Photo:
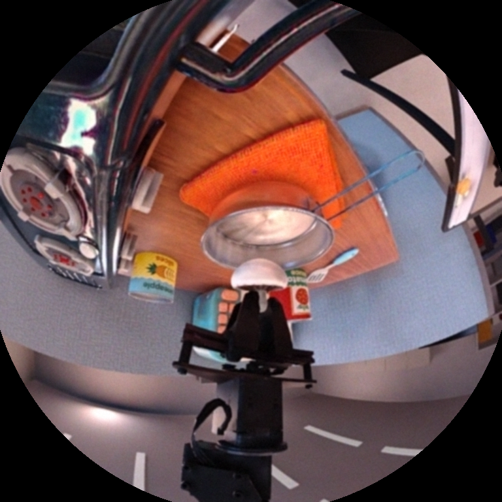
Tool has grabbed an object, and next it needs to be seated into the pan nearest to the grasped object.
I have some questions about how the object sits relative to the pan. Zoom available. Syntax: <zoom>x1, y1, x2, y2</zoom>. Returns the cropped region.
<zoom>110, 140, 360, 390</zoom>
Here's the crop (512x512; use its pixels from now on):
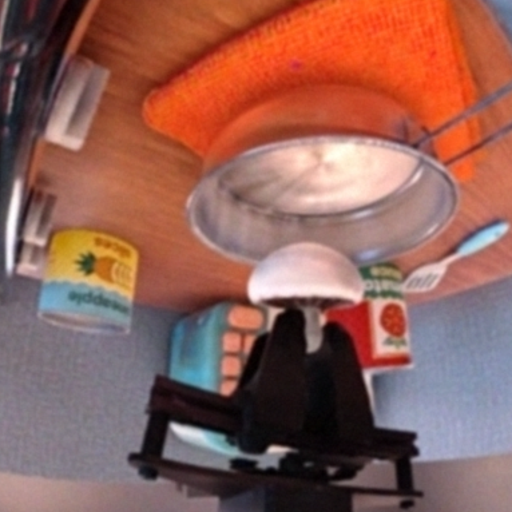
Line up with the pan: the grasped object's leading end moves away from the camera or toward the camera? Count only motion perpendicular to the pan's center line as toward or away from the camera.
Toward
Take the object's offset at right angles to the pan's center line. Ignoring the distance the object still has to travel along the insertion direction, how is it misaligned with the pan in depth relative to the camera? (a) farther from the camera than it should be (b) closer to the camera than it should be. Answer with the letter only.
a
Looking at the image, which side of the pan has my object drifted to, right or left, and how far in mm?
Left, 6.4 mm
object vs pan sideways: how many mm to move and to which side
6.4 mm, right
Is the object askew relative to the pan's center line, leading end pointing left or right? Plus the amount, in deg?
Right, 3.0°
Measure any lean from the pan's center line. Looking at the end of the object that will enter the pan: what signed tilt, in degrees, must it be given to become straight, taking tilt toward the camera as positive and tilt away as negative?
-6.6°
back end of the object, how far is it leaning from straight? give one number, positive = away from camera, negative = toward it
+6.6°
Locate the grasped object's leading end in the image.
(306, 244)
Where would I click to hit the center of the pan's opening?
(321, 225)
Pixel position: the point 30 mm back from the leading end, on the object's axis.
(305, 318)
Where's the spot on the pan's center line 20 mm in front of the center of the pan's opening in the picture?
(325, 277)
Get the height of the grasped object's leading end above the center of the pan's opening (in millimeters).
0.1 mm
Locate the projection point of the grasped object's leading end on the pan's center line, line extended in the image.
(321, 225)
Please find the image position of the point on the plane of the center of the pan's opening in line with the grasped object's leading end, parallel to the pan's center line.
(306, 244)
